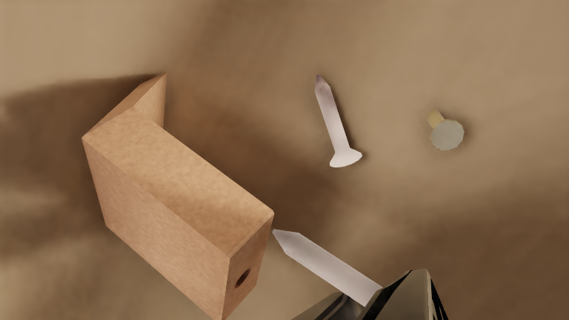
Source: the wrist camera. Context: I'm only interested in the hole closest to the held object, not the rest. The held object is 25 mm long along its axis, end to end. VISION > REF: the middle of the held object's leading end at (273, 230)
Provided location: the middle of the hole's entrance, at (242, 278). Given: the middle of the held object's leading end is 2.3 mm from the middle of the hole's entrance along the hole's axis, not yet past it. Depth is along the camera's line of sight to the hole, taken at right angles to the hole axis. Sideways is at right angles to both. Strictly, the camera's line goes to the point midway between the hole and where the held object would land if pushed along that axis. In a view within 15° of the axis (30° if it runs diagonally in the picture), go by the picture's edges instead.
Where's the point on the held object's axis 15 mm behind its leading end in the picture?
(345, 278)
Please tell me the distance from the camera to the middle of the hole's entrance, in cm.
9.5 cm
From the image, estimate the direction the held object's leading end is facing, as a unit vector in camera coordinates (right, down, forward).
[-0.81, -0.48, 0.34]
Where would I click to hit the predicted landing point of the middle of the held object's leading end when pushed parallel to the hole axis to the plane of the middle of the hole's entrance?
(263, 223)
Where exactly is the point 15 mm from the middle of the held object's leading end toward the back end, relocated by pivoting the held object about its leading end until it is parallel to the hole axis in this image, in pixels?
(342, 283)
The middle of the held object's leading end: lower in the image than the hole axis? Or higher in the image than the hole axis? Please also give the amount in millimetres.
Higher, 10.5 mm
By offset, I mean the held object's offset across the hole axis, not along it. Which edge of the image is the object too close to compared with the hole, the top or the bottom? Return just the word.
top
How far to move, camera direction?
14.1 mm away from the camera.
